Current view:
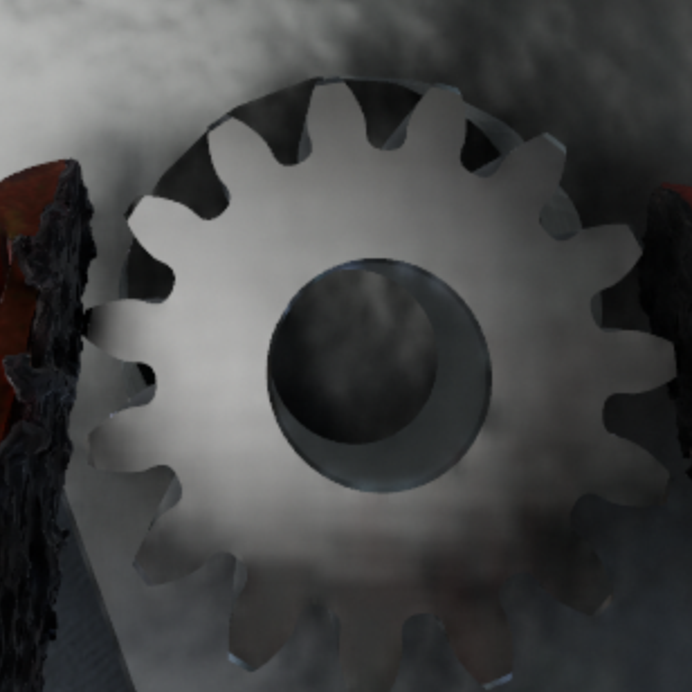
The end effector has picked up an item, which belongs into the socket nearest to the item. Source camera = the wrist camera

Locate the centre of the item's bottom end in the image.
(352, 355)
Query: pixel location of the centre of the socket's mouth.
(360, 317)
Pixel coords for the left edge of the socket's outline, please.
(115, 319)
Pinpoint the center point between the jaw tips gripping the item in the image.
(365, 247)
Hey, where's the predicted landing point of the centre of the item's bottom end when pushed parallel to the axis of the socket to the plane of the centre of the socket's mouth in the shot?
(342, 339)
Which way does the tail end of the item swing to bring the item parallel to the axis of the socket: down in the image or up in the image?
Down
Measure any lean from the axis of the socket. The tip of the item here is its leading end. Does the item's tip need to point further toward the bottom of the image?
No
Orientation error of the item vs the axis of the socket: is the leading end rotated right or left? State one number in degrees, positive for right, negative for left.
3
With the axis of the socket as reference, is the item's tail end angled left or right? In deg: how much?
Left, 3°
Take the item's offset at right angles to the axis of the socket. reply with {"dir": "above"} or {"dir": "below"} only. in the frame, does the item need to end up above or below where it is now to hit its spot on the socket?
{"dir": "above"}
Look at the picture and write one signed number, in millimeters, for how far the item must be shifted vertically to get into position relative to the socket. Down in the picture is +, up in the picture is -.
-2 mm
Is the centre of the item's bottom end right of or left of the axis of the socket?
Left
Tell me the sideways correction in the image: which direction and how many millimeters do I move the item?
Right, 2 mm
